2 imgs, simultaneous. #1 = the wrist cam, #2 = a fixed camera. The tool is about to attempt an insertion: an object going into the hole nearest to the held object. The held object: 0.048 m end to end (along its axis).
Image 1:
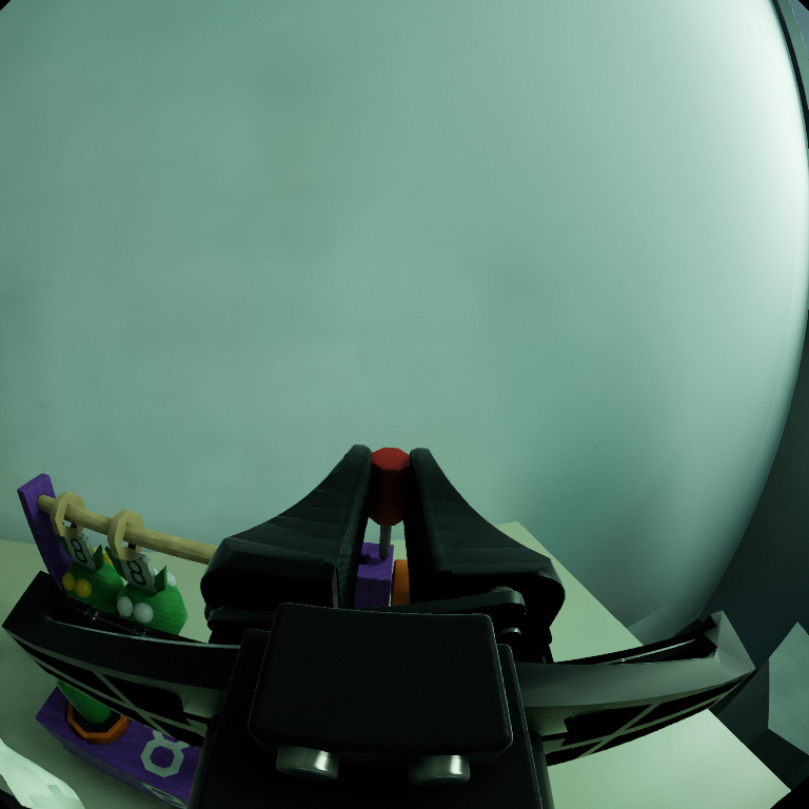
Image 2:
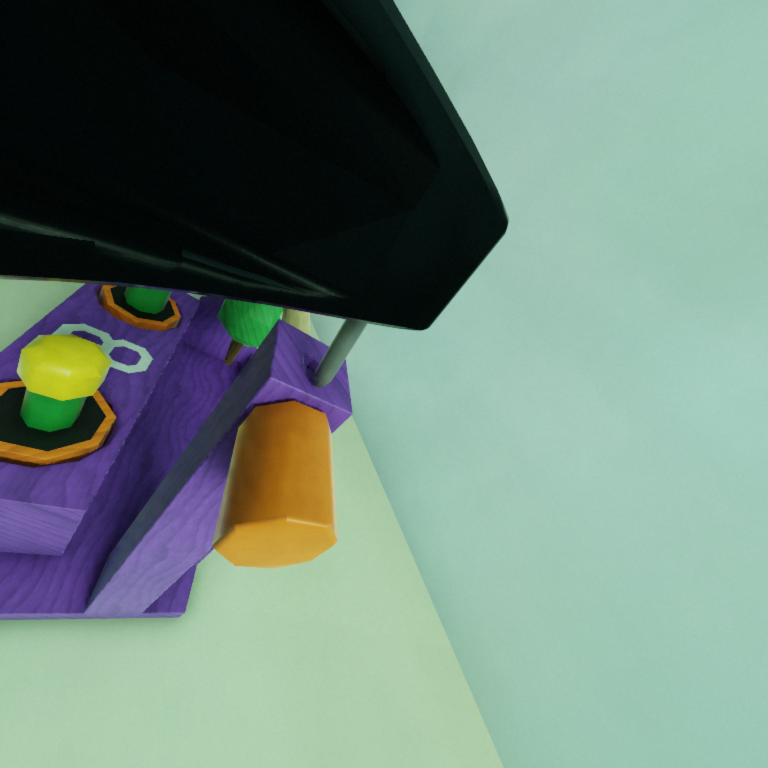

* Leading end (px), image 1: x=383, y=559
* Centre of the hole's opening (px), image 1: x=361, y=558
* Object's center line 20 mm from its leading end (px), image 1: x=386, y=522
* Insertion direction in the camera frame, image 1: [-0.09, 0.95, 0.29]
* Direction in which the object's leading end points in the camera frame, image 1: [-0.08, 0.89, 0.44]
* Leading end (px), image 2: x=317, y=385
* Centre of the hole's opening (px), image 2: x=315, y=364
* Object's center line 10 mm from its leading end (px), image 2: x=336, y=354
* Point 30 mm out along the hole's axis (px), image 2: x=393, y=273
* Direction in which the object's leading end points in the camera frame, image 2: [-0.53, 0.68, 0.50]
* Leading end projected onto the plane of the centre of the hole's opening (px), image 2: x=315, y=387
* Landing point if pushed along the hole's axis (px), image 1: x=383, y=560

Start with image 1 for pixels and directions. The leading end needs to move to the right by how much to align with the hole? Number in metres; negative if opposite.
-0.0085

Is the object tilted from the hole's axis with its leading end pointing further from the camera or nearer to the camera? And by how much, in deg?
9° further

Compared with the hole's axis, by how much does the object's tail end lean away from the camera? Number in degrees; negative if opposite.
-9

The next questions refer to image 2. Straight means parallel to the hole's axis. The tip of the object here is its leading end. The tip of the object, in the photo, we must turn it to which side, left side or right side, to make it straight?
left

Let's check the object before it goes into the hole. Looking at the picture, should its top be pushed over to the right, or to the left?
Right

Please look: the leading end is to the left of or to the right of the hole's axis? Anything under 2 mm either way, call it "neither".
Right

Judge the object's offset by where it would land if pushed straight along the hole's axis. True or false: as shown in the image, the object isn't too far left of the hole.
True
